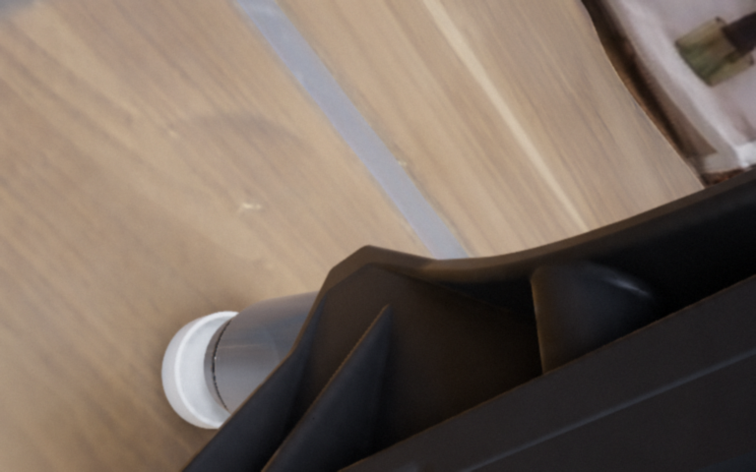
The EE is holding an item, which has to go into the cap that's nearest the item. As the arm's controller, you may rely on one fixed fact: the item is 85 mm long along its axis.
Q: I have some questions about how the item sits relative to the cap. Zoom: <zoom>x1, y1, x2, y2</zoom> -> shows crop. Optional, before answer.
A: <zoom>100, 240, 310, 450</zoom>
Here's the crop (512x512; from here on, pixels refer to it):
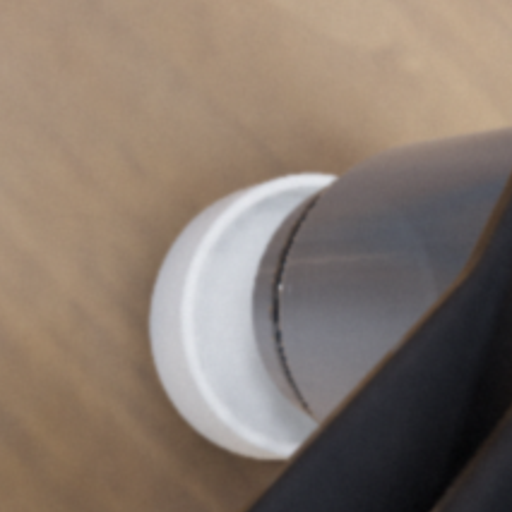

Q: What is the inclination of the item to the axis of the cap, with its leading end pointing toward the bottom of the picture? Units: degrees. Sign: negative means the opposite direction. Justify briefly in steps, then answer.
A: Leading end at (372, 301)
10 mm back along its center line: (410, 302)
If it were straight, that would be at (415, 294)
The difference has a component of 6.6 px toward the bottom of the picture
At about 8.74 px/mm, that's 6.6 / 8.74 = 0.8 mm
Its back end leans asin(0.8 / 10) = 5° that way, so its leading end points toward the top of the picture
Final answer: -5

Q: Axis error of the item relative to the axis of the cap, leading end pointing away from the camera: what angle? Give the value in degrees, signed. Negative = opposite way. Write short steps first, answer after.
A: If it were straight, the item would be seen about 29° from end-on
It's seen about 25° from end-on
Its back end leans 29 - 25 = 4° nearer to the camera, so its leading end points further from the camera
Final answer: 4

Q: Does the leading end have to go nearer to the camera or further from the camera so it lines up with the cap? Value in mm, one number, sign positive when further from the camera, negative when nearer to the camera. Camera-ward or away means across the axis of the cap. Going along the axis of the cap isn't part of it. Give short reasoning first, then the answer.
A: Leading end at (372, 301), cap at (319, 312)
Gap along the axis ≈ 13.2 mm
Pushed straight in, it lands at (320, 310)
Its miss has a component of 1.9 px further from the camera
Scale that way ≈ 7.23 px/mm
Offset = 1.9 / 7.23 = 0.3 mm
Final answer: -0.3

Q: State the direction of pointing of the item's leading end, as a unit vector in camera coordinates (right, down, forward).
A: [-0.59, 0.15, 0.79]

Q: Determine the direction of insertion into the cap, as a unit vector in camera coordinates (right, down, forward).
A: [-0.64, 0.23, 0.74]

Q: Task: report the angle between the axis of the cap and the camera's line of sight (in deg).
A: 28 deg
